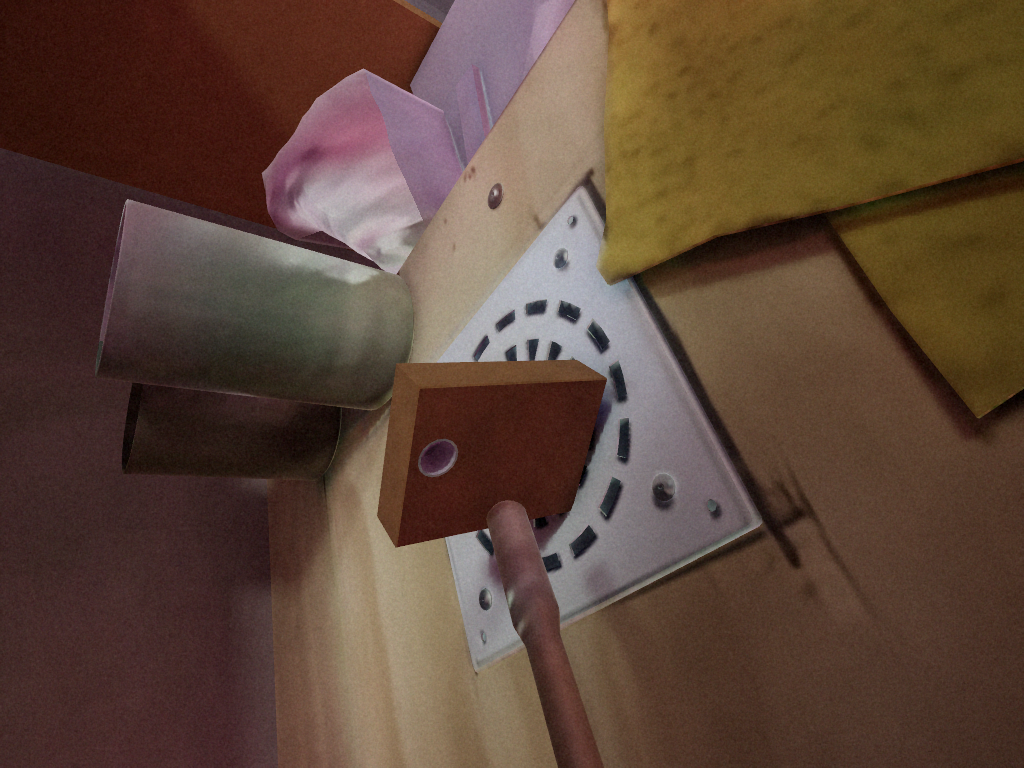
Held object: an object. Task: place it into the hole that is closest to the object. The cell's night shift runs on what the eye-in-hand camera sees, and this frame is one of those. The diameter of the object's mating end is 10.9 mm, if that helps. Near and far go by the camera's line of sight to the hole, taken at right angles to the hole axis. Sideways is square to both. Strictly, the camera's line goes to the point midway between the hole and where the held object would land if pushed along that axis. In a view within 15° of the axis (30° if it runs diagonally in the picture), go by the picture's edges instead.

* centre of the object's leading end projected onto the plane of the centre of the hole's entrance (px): (458, 461)
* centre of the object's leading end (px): (505, 513)

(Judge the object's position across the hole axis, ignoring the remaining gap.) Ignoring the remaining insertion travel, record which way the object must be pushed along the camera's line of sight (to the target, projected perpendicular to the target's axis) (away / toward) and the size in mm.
Toward, 6.4 mm

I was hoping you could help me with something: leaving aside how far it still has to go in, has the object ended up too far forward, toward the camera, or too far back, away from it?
back
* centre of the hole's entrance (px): (438, 458)
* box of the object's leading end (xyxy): [485, 498, 524, 528]
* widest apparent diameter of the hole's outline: 39 px
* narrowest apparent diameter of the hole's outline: 29 px

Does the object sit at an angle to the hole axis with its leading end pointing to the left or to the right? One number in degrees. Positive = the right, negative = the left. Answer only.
18

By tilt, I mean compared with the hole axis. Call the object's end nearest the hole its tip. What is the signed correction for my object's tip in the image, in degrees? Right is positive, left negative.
-18°
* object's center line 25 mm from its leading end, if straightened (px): (558, 573)
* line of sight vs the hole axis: 40°
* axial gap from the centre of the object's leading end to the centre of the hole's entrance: 2.89 cm
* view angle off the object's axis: 45°
